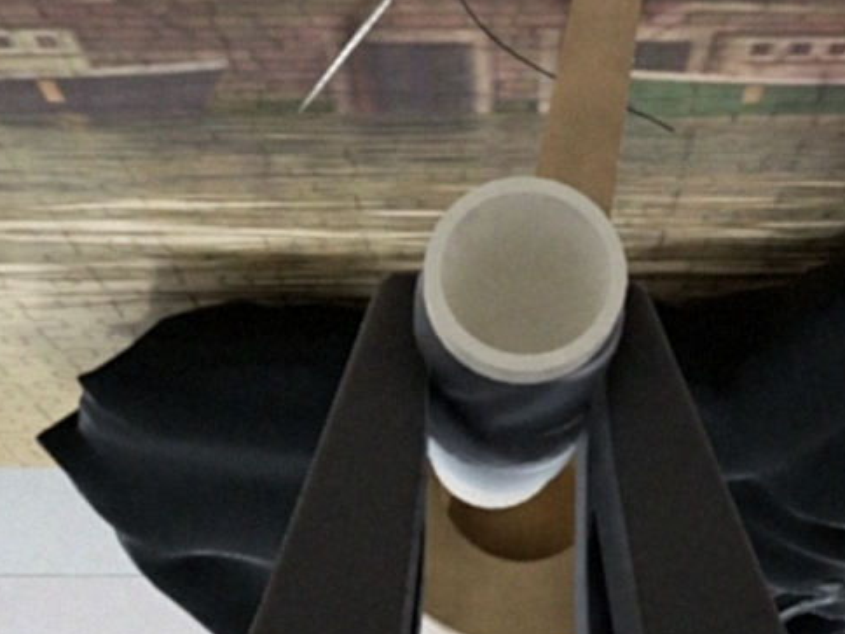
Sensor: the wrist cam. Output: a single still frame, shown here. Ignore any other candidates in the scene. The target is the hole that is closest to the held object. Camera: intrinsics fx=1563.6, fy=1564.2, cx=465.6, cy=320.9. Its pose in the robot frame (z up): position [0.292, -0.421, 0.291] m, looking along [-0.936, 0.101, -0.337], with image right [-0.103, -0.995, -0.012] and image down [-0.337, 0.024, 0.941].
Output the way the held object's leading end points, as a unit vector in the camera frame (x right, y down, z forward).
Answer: [-0.02, 0.26, 0.97]
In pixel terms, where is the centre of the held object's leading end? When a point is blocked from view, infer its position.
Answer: [494, 442]
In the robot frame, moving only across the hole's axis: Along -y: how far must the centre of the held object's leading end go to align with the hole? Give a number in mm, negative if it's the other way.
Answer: 2.7
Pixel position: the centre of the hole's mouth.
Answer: [522, 479]
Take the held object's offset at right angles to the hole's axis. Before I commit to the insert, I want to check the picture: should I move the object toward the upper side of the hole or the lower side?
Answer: Move it toward the lower side in the picture.
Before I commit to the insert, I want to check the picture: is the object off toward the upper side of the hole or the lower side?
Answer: It's off toward the upper side in the picture.
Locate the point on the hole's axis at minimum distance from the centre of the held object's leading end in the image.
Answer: [524, 454]
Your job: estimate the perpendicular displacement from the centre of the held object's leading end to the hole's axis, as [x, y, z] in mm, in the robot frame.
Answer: [-0.2, -2.7, 1.1]
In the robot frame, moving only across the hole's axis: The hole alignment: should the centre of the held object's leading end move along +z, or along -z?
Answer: +z
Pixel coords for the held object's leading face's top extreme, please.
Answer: [494, 379]
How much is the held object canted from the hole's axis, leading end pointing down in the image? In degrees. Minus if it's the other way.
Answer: -5
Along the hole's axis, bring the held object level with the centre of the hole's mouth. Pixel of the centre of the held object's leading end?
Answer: [493, 468]
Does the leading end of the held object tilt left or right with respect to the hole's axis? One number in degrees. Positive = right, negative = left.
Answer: -2
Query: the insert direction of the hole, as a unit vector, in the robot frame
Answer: [-1.00, 0.09, 0.00]
